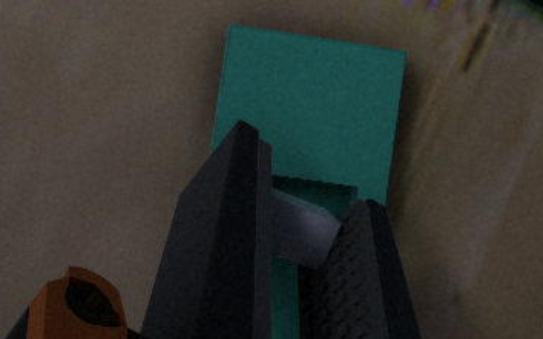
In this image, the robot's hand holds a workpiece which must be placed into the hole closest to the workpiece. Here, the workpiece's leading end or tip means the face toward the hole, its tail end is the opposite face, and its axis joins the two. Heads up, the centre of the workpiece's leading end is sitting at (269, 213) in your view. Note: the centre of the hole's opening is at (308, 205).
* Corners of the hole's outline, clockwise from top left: (264, 173), (358, 186), (351, 236), (257, 223)
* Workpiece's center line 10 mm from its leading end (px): (281, 227)
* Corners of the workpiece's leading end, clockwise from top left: (233, 171), (324, 208), (304, 254), (212, 219)
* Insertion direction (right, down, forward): [-0.10, 0.02, 0.99]
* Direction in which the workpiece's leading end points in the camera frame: [-0.24, -0.15, 0.96]

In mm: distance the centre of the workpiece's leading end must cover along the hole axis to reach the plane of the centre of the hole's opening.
Can't tell exactly when looking along the axis: about 4 to 26 mm. A look from the side would help.
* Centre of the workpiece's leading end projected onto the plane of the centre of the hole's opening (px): (260, 205)
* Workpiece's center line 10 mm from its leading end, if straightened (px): (274, 218)

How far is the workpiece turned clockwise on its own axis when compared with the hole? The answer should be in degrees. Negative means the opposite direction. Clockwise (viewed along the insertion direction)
15

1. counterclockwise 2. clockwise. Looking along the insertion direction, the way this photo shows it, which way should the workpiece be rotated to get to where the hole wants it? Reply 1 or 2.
1

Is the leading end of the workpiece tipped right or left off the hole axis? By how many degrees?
8 deg left

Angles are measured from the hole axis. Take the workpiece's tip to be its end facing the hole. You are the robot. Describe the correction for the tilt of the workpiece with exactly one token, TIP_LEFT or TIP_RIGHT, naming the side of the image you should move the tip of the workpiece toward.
TIP_RIGHT

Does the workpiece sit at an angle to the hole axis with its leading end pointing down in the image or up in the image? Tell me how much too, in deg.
10 deg up

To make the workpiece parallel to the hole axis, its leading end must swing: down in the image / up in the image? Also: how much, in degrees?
10 deg down

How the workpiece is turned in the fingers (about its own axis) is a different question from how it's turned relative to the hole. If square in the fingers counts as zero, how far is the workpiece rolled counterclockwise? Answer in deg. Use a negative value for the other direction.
9
